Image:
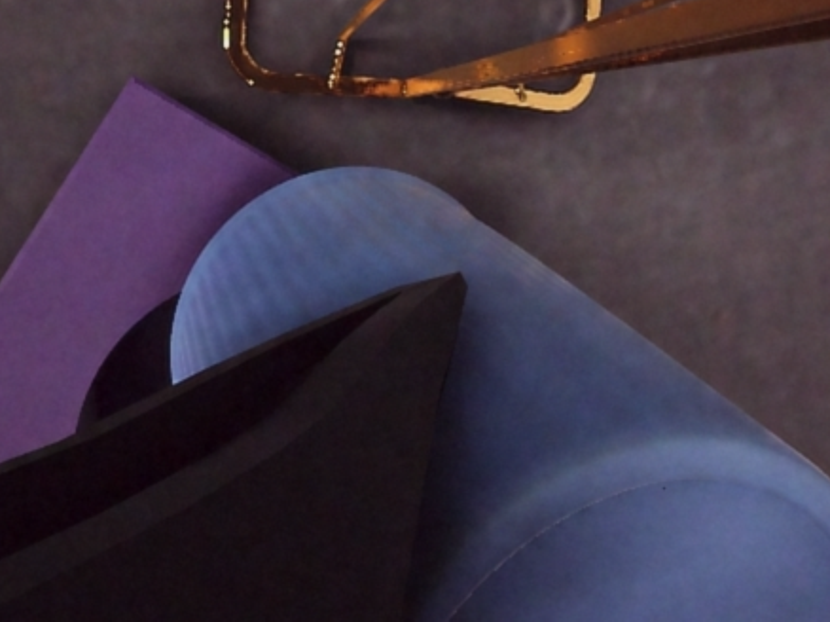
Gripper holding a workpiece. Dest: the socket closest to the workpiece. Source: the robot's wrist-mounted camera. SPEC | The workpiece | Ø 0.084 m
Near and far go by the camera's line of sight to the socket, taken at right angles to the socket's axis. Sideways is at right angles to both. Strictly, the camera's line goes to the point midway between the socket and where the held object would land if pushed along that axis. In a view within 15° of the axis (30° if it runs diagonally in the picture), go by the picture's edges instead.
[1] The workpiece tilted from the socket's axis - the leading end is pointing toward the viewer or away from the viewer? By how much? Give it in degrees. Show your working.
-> If it were straight, the workpiece would be seen about 23° from end-on
It's seen about 23° from end-on
Its rear end leans 23 - 23 = 0°
=> 0 degrees

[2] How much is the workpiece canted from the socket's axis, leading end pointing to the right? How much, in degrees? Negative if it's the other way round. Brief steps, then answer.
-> Leading end at (353, 339)
50 mm back along its center line: (419, 436)
If it were straight, that would be at (428, 430)
The difference has a component of 10.7 px to the left
At about 5.98 px/mm, that's 10.7 / 5.98 = 1.8 mm
Its rear end leans asin(1.8 / 50) = 2° that way, so its leading end points to the right
=> 2

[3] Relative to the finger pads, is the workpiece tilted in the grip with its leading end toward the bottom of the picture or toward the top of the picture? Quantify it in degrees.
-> 0 degrees

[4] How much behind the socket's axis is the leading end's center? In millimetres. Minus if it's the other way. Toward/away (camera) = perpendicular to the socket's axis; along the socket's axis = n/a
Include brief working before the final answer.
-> Leading end at (353, 339), socket at (259, 438)
Gap along the axis ≈ 11.6 mm
Pushed straight in, it lands at (342, 325)
Its miss has a component of 59.4 px toward the viewer
Scale that way ≈ 3.69 px/mm
Offset = 59.4 / 3.69 = 16.1 mm
=> -16.1

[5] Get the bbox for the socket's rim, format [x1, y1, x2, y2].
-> [73, 269, 418, 605]

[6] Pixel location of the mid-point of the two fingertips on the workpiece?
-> (535, 506)

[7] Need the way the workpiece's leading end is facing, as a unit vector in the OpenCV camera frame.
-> [-0.26, -0.07, 0.96]

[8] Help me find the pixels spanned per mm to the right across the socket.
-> 4.2
